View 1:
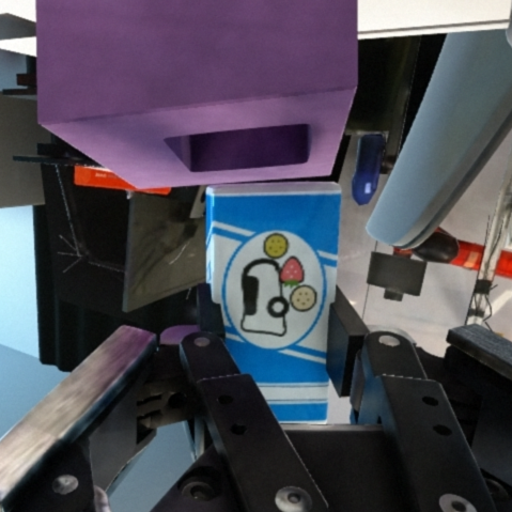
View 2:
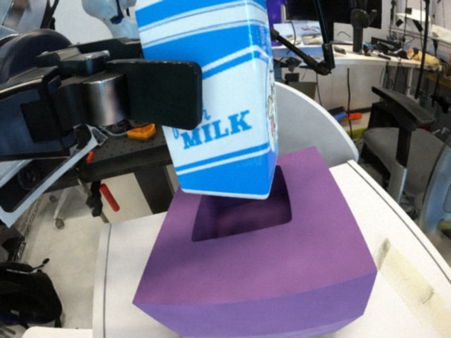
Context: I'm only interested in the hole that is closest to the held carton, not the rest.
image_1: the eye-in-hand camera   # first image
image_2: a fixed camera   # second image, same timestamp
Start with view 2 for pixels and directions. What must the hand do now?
Swing the held carton's rear end 12° left and 6° to the far side, pivoting on its leading end. Roll it 13° counterclockwise, as seen from its rear end. Move the held carton 2.5 mm left and 7.5 mm to the near side. Then guide it straight in.

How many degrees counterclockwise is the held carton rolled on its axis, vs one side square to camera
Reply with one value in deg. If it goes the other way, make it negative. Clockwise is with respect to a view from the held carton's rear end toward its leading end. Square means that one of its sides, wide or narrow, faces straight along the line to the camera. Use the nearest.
-20

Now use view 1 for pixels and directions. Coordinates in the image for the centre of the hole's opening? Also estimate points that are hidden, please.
(242, 151)

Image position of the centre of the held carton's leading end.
(266, 183)

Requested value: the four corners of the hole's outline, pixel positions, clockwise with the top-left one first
(160, 137), (314, 121), (309, 163), (191, 173)

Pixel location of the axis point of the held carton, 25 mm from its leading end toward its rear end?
(264, 258)

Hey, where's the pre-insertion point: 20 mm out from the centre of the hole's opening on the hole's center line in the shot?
(242, 211)

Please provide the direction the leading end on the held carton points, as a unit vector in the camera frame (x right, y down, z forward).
[-0.03, -0.97, -0.26]

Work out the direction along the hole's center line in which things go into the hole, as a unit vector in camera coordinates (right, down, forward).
[-0.01, -1.00, -0.03]

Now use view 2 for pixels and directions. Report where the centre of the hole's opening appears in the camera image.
(240, 199)

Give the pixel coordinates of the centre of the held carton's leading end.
(234, 171)

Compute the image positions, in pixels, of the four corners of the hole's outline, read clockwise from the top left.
(204, 184), (281, 163), (294, 221), (188, 243)

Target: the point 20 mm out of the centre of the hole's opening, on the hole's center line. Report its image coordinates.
(225, 164)

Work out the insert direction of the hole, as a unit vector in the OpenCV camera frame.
[0.36, 0.81, 0.46]

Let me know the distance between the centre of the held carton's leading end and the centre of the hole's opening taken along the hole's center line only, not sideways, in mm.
11.0

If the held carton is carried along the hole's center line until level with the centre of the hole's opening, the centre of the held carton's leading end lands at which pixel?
(241, 189)

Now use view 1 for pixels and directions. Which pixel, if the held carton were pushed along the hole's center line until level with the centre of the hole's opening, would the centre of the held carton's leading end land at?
(266, 150)

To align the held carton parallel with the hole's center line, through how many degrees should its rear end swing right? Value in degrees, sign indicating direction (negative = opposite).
+1

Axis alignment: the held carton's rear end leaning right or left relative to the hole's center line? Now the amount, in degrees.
1° left
